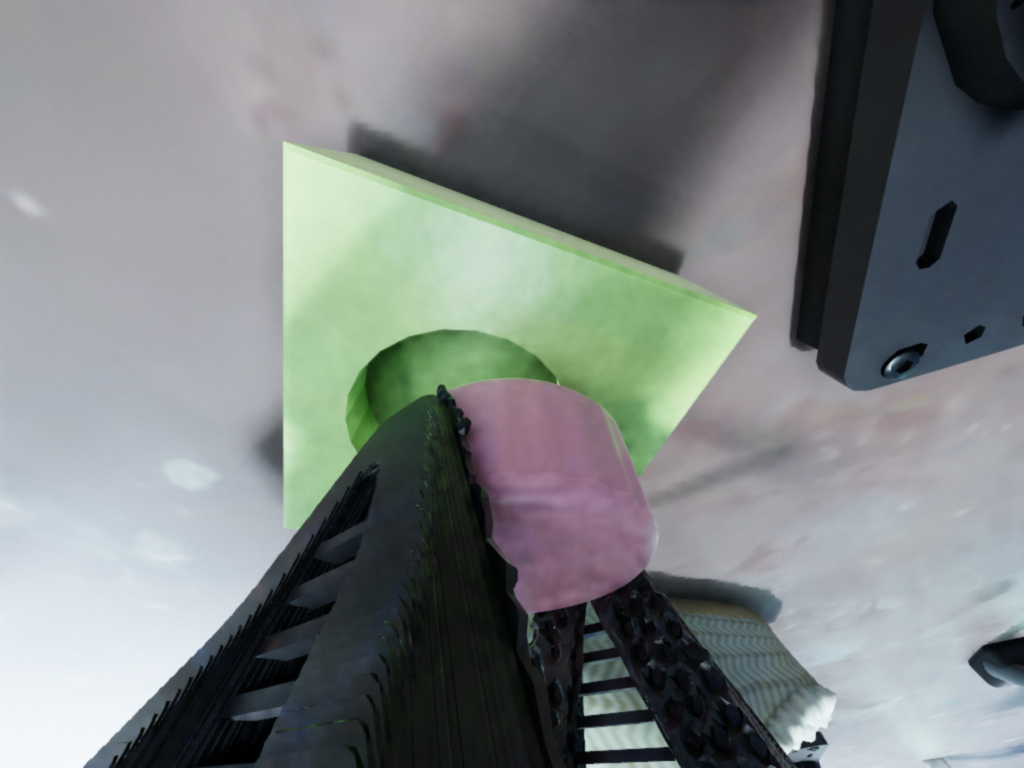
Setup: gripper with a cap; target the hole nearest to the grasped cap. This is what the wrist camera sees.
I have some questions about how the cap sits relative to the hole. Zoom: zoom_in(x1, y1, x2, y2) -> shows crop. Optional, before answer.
zoom_in(270, 220, 810, 760)
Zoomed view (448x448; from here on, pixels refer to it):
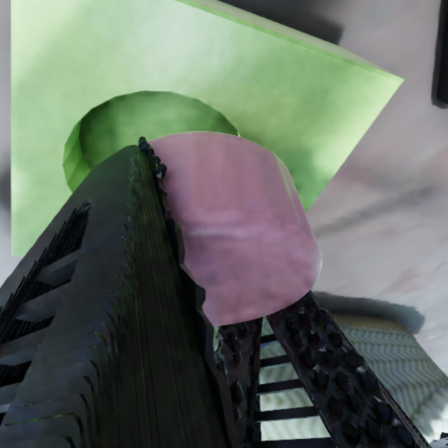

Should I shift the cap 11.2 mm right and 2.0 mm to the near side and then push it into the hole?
No. That move goes the wrong way. Swing the cap's back end 10° to the near side, pivoting on its leading end. Move the cap 11.2 mm left and 2.0 mm to the near side. Then push it straight in.

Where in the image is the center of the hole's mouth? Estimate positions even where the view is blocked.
(158, 175)

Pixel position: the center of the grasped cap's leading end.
(196, 197)

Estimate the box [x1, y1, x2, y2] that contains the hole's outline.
[62, 90, 248, 235]

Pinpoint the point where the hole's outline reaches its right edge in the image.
(247, 174)

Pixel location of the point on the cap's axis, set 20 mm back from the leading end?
(199, 268)

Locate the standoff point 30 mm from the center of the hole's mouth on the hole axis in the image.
(150, 265)

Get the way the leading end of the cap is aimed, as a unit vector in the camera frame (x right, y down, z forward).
[-0.05, -0.66, 0.75]

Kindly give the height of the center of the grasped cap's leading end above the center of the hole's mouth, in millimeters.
7.7 mm

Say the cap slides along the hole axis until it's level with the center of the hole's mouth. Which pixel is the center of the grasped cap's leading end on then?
(195, 180)
